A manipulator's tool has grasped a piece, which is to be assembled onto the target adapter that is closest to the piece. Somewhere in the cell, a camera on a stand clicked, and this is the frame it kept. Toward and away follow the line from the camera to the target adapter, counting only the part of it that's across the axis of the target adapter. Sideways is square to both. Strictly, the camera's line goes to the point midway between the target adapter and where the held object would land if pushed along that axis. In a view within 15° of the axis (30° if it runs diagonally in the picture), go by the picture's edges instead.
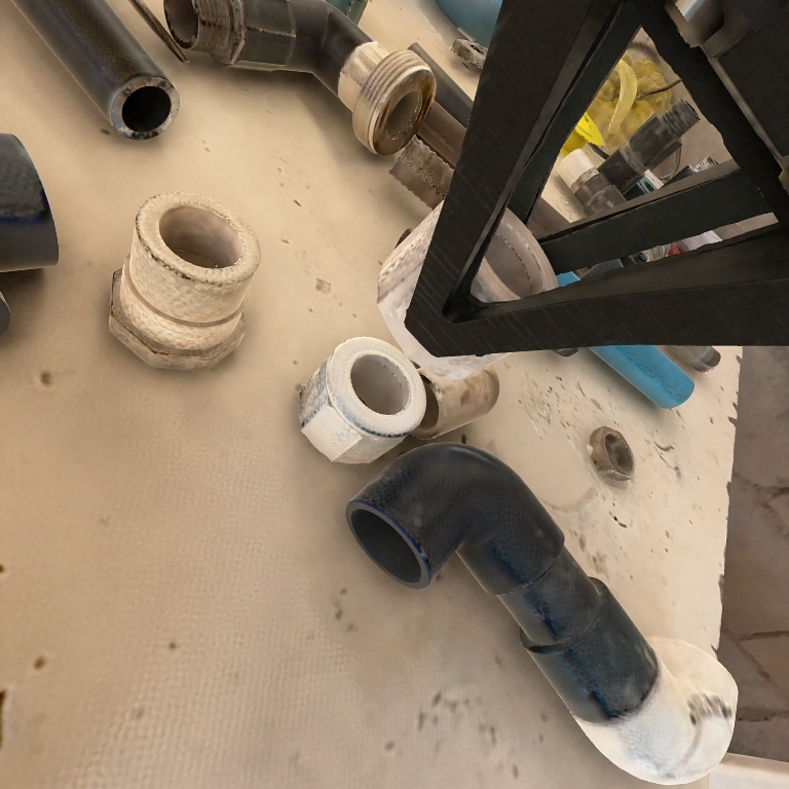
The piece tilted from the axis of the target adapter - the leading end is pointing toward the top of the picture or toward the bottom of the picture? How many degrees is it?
5.6 degrees up
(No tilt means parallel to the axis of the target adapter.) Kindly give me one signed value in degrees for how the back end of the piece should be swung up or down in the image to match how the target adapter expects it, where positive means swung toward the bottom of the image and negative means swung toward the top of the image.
-5.6°
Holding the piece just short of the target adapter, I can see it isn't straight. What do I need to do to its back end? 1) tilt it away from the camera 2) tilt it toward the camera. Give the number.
2
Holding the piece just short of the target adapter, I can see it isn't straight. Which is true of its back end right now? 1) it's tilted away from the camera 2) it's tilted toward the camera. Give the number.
1
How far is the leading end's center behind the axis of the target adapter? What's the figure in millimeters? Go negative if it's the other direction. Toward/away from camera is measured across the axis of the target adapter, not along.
-2
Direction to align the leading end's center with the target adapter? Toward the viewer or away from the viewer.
Away
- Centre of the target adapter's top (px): x=381, y=383
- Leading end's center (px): x=433, y=317
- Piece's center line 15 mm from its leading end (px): x=474, y=286
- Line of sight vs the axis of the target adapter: 42.8 degrees
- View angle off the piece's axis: 55.5 degrees
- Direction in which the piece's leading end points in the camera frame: [-0.60, 0.38, 0.70]
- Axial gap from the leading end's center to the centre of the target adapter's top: 36 mm
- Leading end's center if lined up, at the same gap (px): x=446, y=324
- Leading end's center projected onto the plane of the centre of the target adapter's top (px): x=369, y=378
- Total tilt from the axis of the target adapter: 5.9 degrees
